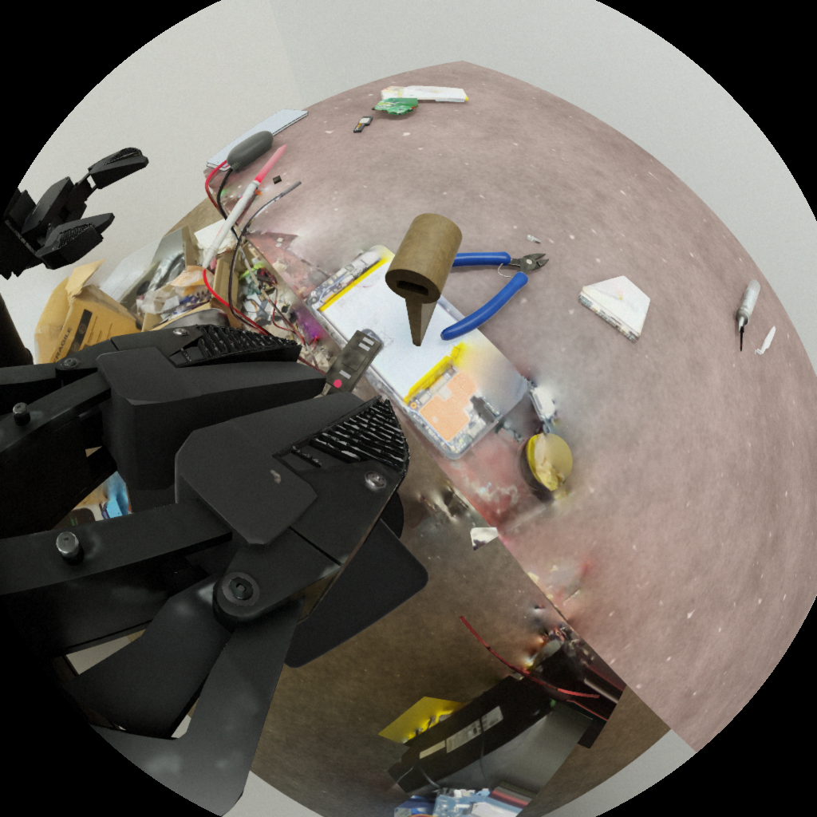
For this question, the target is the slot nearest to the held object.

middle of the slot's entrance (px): (412, 287)
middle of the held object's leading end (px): (370, 337)
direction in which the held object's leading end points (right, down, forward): [0.54, -0.83, 0.13]
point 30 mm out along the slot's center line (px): (388, 343)
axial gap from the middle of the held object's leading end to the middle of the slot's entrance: 31 mm
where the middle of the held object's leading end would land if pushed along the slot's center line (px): (396, 280)
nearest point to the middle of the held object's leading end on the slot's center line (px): (387, 345)
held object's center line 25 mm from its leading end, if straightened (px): (347, 391)
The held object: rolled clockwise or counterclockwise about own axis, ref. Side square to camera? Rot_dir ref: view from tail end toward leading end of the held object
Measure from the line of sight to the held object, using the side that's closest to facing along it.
counterclockwise
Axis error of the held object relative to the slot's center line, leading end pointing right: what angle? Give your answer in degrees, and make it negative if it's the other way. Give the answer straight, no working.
11.9
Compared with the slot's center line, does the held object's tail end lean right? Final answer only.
no
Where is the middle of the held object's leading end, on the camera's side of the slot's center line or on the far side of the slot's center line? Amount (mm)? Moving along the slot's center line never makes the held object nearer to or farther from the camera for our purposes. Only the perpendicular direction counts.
0 mm
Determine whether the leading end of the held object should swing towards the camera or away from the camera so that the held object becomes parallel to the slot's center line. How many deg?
away, 3.8°
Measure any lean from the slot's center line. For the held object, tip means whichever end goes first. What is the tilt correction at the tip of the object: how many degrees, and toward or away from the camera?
3.8° away from the camera
